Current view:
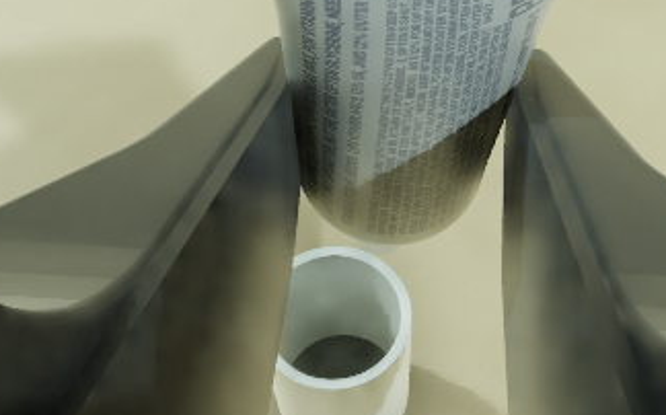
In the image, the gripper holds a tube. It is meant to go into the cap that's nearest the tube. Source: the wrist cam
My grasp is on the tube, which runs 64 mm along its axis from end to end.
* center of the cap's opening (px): [333, 316]
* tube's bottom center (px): [380, 220]
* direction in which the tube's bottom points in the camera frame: [-0.05, 0.44, 0.90]
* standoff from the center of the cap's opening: 14.7 mm
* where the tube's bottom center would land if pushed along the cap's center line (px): [383, 291]
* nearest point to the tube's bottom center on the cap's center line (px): [327, 247]
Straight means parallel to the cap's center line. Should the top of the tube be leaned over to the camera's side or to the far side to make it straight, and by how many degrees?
To the far side, 8 degrees.
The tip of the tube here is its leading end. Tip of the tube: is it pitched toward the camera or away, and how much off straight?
Away, 8°
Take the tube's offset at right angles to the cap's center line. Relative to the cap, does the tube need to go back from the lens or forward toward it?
Forward toward the lens, 2.3 mm.
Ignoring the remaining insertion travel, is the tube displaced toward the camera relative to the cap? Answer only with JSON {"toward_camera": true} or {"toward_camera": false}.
{"toward_camera": false}
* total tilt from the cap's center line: 9 degrees
